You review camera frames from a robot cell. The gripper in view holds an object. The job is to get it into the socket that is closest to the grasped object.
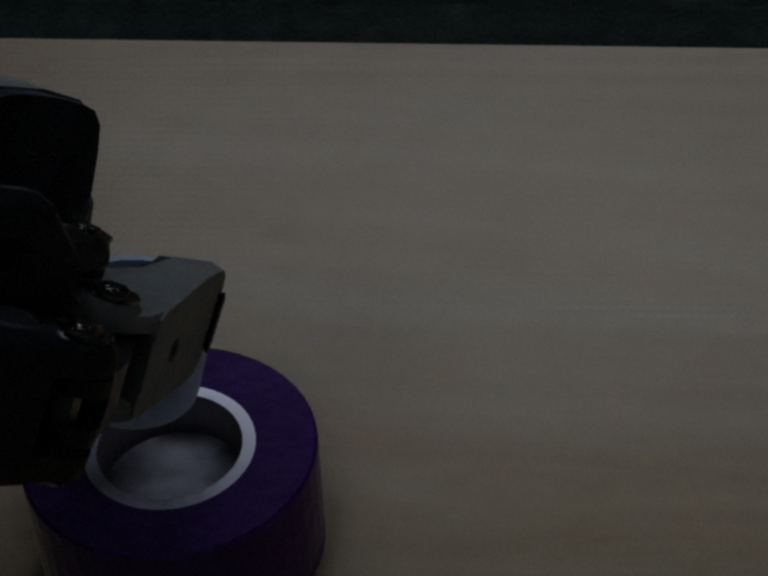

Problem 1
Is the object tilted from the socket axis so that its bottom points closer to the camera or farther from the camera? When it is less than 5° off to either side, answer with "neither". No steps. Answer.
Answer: Closer
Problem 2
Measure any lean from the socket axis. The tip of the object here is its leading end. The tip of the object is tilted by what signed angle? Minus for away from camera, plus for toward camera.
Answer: +9°
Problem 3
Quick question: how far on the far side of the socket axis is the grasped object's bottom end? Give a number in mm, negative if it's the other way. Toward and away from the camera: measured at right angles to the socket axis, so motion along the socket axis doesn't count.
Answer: 4
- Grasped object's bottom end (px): (131, 395)
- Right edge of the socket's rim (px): (241, 431)
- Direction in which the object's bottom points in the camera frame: [-0.10, 0.86, 0.50]
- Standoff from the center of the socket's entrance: 11 mm
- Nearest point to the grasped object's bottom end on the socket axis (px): (162, 403)
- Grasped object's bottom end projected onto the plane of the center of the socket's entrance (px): (139, 436)
